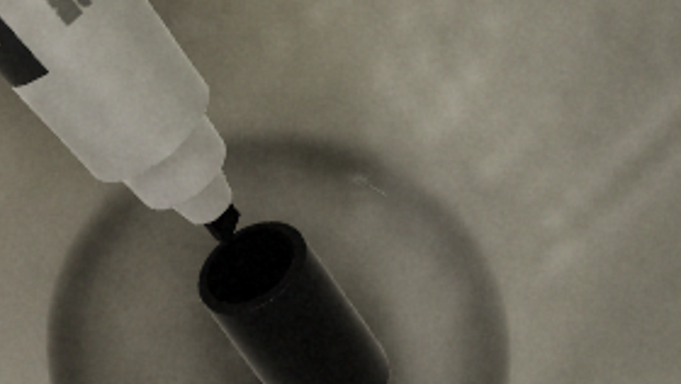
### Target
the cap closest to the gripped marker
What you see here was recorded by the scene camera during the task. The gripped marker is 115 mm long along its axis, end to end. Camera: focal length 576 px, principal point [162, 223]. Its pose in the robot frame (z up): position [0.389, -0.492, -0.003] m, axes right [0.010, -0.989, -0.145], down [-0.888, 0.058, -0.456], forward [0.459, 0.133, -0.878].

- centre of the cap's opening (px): [249, 265]
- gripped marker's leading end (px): [230, 235]
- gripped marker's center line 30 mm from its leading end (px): [88, 61]
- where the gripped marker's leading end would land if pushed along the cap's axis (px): [250, 265]
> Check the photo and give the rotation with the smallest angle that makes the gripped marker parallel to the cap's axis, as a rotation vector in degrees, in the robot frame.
[3, 1, -2]
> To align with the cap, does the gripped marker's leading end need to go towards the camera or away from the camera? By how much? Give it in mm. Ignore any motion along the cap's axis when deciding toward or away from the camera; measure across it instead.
away, 0.2 mm
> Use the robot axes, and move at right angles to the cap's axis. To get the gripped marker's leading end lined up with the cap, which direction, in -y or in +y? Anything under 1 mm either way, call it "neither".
neither
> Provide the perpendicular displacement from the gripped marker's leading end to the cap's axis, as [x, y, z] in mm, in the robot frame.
[0.1, 0.2, -0.1]
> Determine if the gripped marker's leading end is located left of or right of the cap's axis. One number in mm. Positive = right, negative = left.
0.2
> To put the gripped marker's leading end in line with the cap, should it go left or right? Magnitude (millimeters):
left, 0.2 mm
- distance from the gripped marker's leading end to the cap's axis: 0.3 mm
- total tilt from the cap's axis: 3 deg
